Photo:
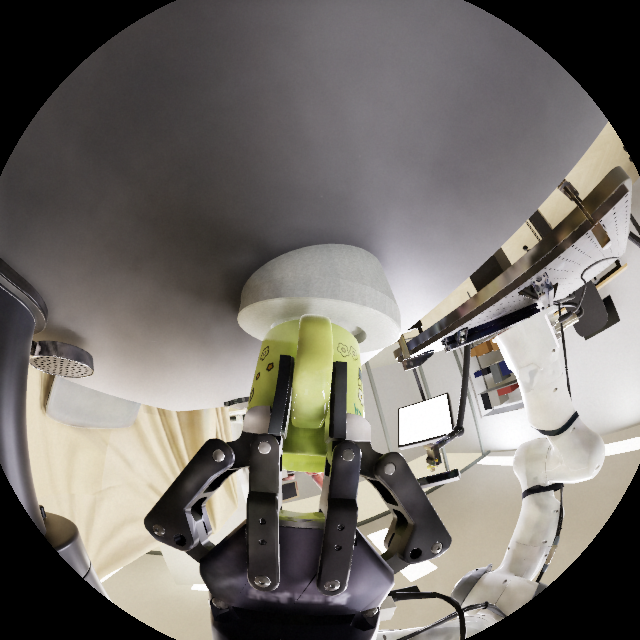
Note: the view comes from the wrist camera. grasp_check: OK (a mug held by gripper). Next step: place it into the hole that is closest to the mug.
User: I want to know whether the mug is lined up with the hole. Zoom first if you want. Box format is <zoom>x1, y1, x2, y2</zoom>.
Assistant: <zoom>160, 240, 420, 500</zoom>
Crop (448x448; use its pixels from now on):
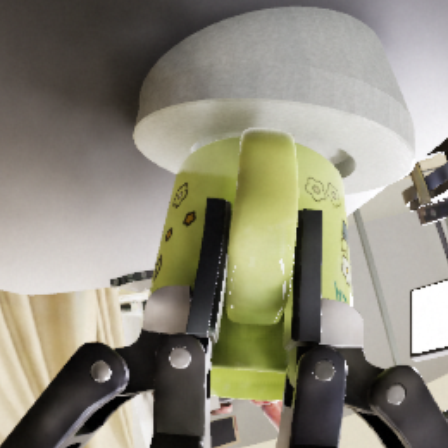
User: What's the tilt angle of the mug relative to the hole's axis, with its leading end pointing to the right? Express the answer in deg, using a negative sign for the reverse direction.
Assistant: -1.3
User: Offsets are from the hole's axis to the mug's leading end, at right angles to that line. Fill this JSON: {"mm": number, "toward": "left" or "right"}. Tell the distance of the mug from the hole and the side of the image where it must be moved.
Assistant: {"mm": 6, "toward": "right"}
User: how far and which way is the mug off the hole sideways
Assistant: 6 mm left
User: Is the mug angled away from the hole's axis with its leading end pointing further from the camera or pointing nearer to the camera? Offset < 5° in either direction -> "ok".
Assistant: Further
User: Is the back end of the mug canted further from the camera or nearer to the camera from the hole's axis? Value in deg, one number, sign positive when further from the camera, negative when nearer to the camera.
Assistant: -21.1
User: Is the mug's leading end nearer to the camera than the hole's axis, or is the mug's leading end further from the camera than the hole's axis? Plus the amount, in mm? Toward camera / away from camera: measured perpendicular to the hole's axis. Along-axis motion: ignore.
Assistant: Can't tell exactly from this view: somewhere between 11 mm nearer and 2 mm further. I'd look again from closer, or from another side.
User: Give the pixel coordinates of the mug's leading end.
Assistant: (259, 191)
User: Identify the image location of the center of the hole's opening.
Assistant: (272, 163)
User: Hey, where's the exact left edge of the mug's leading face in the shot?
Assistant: (176, 183)
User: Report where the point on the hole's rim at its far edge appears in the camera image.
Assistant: (270, 184)
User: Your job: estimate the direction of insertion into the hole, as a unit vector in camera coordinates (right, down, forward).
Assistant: [0.09, -0.93, 0.37]
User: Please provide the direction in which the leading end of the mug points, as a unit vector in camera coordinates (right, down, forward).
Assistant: [0.04, -0.74, 0.68]
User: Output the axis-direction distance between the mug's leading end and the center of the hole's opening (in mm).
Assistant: 18 mm
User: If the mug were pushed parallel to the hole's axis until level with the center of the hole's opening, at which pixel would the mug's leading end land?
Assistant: (262, 157)
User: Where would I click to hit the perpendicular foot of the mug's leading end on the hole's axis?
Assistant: (269, 196)
